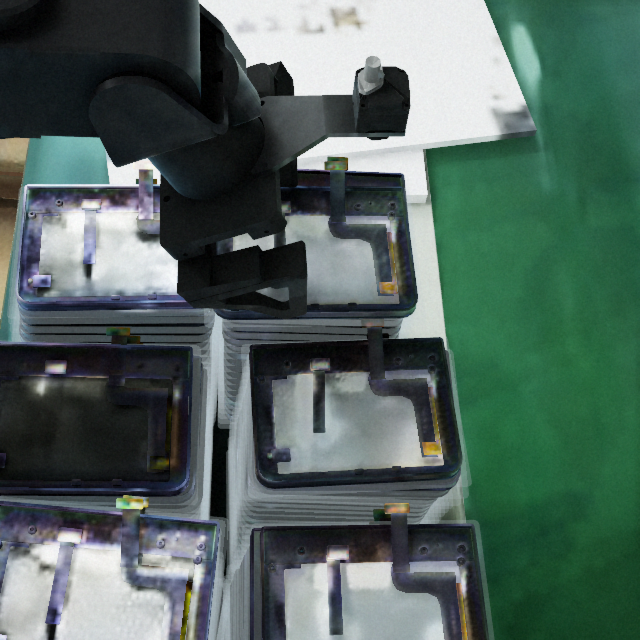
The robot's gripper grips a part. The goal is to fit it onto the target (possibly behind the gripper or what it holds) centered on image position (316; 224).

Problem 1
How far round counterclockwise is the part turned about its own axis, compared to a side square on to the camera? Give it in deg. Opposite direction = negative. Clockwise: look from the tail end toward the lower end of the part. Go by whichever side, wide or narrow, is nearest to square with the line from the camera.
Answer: 11

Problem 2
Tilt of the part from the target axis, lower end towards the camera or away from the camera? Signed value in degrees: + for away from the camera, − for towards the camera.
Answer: 1

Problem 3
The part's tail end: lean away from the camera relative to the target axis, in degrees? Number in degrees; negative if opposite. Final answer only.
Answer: -1

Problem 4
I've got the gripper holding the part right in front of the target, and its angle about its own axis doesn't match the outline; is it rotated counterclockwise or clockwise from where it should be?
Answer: It's rotated 2° counterclockwise from where it should be.

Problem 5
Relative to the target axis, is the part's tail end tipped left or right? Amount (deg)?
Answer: 1° left

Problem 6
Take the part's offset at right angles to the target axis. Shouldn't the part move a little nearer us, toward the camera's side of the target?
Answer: No

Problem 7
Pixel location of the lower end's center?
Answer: (311, 254)

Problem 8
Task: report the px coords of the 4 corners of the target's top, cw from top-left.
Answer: (221, 164), (404, 172), (415, 288), (219, 282)

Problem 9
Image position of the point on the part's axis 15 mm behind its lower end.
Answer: (313, 240)

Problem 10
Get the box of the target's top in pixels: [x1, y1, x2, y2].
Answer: [219, 164, 415, 288]

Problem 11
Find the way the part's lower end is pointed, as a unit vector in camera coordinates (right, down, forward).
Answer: [-0.09, 0.49, 0.87]

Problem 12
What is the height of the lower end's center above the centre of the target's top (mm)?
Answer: 15.1

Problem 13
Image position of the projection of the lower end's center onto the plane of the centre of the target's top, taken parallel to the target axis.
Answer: (309, 268)

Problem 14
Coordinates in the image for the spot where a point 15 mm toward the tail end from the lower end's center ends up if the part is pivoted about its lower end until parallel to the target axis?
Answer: (314, 240)
